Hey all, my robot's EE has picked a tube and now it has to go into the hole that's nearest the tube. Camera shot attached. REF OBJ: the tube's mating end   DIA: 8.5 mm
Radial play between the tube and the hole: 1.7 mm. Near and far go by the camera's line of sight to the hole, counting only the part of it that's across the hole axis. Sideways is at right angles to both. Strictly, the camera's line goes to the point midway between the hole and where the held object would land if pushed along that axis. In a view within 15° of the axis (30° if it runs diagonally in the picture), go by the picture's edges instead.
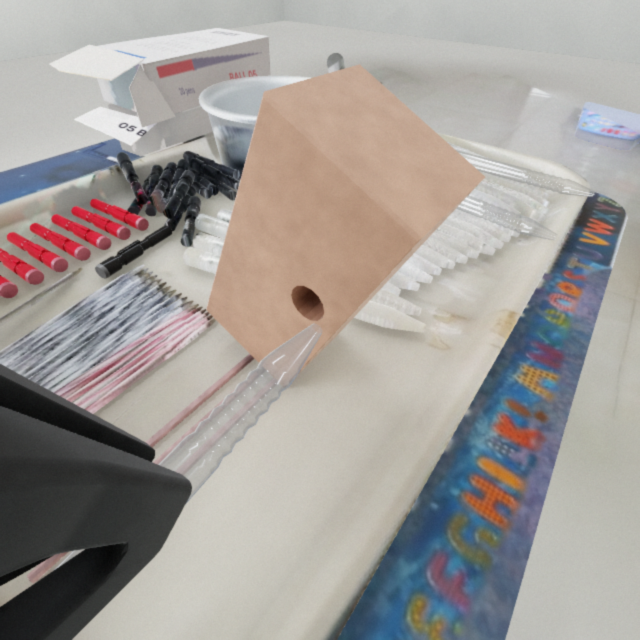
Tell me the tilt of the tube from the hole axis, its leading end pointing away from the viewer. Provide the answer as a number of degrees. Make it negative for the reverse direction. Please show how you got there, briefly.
Leading end at [317, 328]
30 mm back along its center line: [240, 410]
If it were straight, that would be at [237, 402]
The difference has a component of 3.3 px away from the viewer
At about 1.5 px/mm, that's 3.3 / 1.5 = 2.2 mm
Its rear end leans asin(2.2 / 30) = 4° that way, so its leading end points toward the viewer
=> -4
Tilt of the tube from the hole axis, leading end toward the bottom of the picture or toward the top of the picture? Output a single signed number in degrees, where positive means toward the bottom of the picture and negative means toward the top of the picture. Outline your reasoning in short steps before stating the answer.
Leading end at [317, 328]
30 mm back along its center line: [240, 410]
If it were straight, that would be at [237, 402]
The difference has a component of 8.1 px toward the bottom of the picture
At about 4.38 px/mm, that's 8.1 / 4.38 = 1.8 mm
Its rear end leans asin(1.8 / 30) = 3° that way, so its leading end points toward the top of the picture
=> -3
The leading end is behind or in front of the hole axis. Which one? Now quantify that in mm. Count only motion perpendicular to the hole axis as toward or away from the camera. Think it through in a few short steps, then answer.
Leading end at [317, 328], hole at [307, 303]
Gap along the axis ≈ 4.8 mm
Pushed straight in, it lands at [327, 318]
Its miss has a component of 4.9 px toward the viewer
Scale that way ≈ 2.12 px/mm
Offset = 4.9 / 2.12 = 2.3 mm
=> In front, 2.3 mm
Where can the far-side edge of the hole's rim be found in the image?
[298, 311]
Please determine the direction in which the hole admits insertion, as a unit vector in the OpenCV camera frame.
[0.59, -0.55, 0.59]
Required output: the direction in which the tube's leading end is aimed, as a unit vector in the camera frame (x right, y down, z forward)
[0.58, -0.62, 0.53]
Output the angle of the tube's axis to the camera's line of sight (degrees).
59°
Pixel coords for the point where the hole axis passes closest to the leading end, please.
[296, 312]
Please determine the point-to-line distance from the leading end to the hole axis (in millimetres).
7.3 mm
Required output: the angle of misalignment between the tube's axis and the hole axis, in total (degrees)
5°
